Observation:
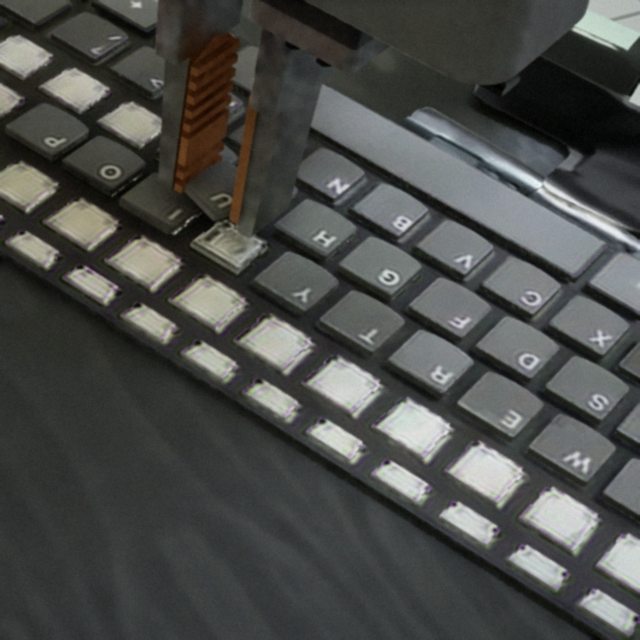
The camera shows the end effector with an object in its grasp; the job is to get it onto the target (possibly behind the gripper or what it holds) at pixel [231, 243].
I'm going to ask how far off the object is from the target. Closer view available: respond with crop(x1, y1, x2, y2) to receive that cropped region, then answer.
crop(110, 140, 300, 330)
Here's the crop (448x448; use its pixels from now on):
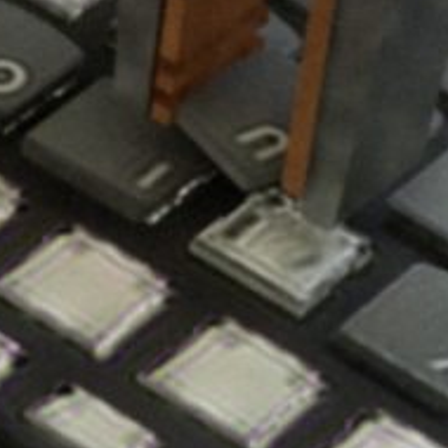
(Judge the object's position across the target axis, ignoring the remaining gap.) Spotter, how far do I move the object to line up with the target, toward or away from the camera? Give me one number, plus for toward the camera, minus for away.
+8 mm
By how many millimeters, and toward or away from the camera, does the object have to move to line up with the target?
8 mm toward the camera.
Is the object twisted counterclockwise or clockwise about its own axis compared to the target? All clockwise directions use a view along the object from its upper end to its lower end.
Clockwise
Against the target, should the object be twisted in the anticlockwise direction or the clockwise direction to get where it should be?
anticlockwise
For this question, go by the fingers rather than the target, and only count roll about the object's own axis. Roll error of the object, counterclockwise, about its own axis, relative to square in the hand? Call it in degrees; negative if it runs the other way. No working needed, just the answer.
-17.8
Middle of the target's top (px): (285, 243)
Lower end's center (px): (263, 124)
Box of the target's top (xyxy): [190, 179, 379, 308]
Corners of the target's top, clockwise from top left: (190, 241), (270, 179), (379, 244), (301, 308)
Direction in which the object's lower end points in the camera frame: [-0.15, 0.72, 0.68]
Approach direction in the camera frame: [-0.16, 0.71, 0.68]
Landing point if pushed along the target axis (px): (253, 182)
